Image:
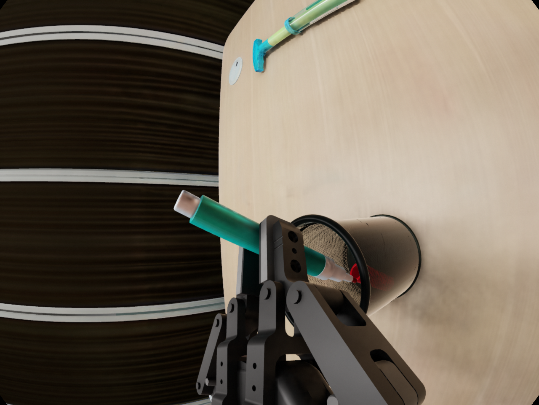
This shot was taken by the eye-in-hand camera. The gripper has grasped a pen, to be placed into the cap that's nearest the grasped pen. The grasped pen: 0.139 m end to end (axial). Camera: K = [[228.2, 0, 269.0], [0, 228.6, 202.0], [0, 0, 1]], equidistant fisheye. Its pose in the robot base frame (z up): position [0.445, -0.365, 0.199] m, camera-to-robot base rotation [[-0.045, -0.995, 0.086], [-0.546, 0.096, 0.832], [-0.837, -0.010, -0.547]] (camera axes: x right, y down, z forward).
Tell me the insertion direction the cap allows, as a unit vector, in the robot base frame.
[-0.45, -0.28, -0.85]
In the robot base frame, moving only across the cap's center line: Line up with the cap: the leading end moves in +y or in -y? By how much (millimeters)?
+y, 8.1 mm
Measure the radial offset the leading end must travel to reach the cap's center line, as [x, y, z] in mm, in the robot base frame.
[7.0, 8.1, -6.3]
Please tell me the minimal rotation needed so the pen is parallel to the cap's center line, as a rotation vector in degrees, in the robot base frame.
[-10, 1, 5]
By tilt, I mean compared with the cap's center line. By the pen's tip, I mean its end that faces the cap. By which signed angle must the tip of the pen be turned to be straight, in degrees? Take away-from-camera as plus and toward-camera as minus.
-11°
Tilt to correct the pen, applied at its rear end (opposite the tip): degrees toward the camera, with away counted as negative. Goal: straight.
-11°
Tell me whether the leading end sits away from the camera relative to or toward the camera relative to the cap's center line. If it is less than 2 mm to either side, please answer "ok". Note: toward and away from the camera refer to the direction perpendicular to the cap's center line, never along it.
Toward
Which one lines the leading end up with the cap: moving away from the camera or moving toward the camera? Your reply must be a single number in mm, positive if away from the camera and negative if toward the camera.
+10.0
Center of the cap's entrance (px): [356, 271]
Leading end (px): [356, 281]
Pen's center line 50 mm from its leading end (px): [310, 262]
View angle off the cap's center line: 52°
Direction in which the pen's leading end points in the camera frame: [0.81, 0.45, 0.38]
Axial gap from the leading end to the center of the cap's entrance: 4.4 mm
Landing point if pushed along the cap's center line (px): [360, 282]
